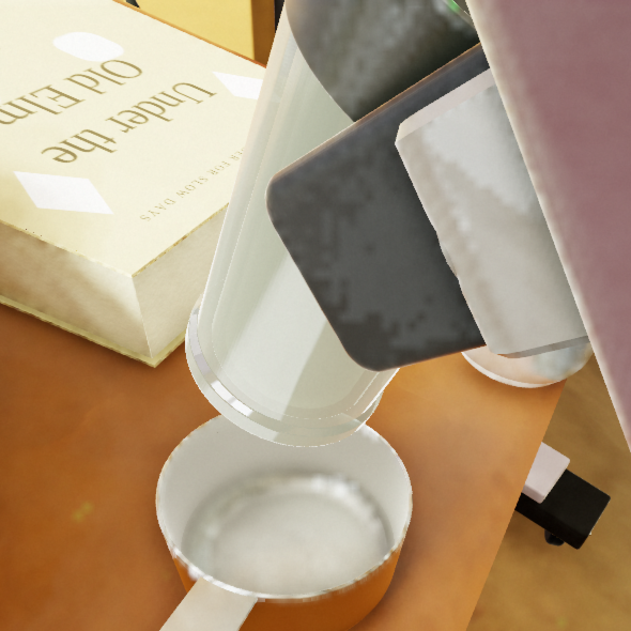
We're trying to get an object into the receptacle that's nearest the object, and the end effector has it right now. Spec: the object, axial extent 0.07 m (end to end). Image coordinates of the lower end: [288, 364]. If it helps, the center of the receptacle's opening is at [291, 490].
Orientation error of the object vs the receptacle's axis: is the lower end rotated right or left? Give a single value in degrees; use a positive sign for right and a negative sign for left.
-16
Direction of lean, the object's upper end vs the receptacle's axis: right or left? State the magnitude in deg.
16 degrees right
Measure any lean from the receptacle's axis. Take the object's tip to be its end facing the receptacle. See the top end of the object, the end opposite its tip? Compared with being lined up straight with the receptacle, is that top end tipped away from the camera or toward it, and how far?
Toward the camera, 12 degrees.
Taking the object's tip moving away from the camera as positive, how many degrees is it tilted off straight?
12°
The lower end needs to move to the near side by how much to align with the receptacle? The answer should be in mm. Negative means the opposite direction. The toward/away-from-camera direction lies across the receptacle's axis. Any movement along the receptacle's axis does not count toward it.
0.1
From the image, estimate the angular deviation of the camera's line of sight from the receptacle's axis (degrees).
36
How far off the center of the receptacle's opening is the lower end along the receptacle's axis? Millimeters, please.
38.0 mm
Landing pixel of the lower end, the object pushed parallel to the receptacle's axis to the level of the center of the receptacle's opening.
[291, 489]
